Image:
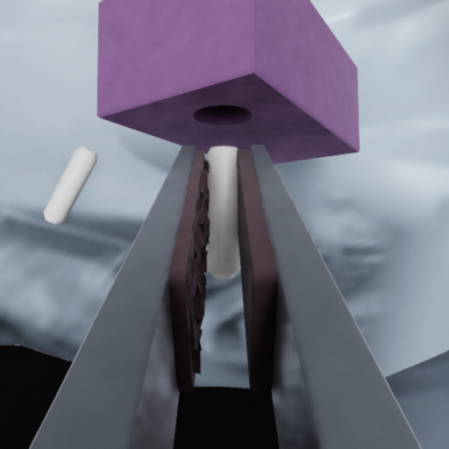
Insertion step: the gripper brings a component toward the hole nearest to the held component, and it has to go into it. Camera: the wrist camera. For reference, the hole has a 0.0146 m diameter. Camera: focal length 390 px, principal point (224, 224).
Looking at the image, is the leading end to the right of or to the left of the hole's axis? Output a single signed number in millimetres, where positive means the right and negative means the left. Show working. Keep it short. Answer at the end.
Leading end at (223, 146), hole at (222, 116)
Gap along the axis ≈ 7.6 mm
Pushed straight in, it lands at (223, 116)
Its miss has a component of 0.8 px to the right
Scale that way ≈ 4.02 px/mm
Offset = 0.8 / 4.02 = 0.2 mm
So: 0.2
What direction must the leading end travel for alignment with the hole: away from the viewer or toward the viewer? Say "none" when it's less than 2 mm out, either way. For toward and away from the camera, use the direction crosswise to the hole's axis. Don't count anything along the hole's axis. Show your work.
Leading end at (223, 146), hole at (222, 116)
Gap along the axis ≈ 7.6 mm
Pushed straight in, it lands at (223, 116)
Its miss has a component of 0.0 px toward the viewer
Scale that way ≈ 1.37 px/mm
Offset = 0.0 / 1.37 = 0.0 mm
So: none
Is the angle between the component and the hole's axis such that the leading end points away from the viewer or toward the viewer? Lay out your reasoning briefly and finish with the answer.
If it were straight, the component would be seen about 75° from end-on
It's seen about 82° from end-on
Its rear end leans 82 - 75 = 7° away from the viewer, so its leading end points toward the viewer
So: Toward
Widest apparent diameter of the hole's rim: 60 px
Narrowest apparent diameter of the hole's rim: 20 px
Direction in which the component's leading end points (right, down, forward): [0.00, -1.00, -0.05]
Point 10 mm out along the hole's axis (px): (222, 155)
